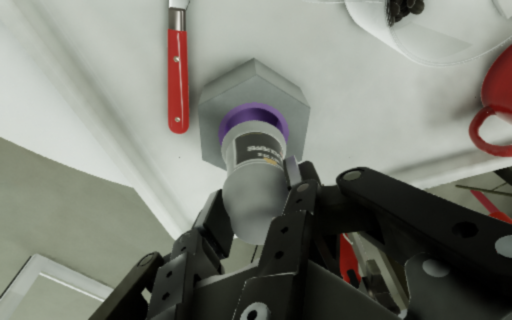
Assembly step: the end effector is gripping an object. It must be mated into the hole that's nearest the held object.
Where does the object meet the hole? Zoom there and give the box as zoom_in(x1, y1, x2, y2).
zoom_in(150, 80, 350, 280)
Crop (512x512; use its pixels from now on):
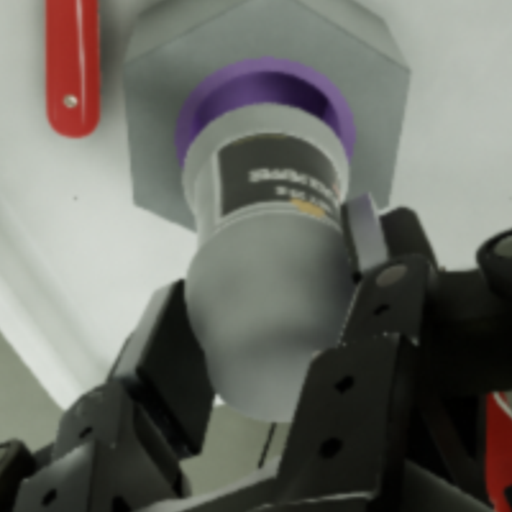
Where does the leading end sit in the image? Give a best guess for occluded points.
[265, 176]
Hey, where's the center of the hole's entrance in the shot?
[265, 142]
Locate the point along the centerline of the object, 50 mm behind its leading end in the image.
[277, 303]
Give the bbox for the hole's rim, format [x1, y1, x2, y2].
[188, 71, 341, 205]
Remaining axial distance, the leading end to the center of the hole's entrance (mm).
23.9 mm
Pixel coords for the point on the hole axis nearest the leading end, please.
[269, 185]
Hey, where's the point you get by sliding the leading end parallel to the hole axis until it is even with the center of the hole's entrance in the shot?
[262, 133]
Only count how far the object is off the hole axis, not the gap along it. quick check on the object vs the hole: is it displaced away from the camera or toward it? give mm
toward the camera, 3.0 mm
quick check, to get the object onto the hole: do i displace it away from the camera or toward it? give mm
away from the camera, 3.0 mm
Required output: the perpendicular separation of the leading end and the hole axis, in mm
3.1 mm
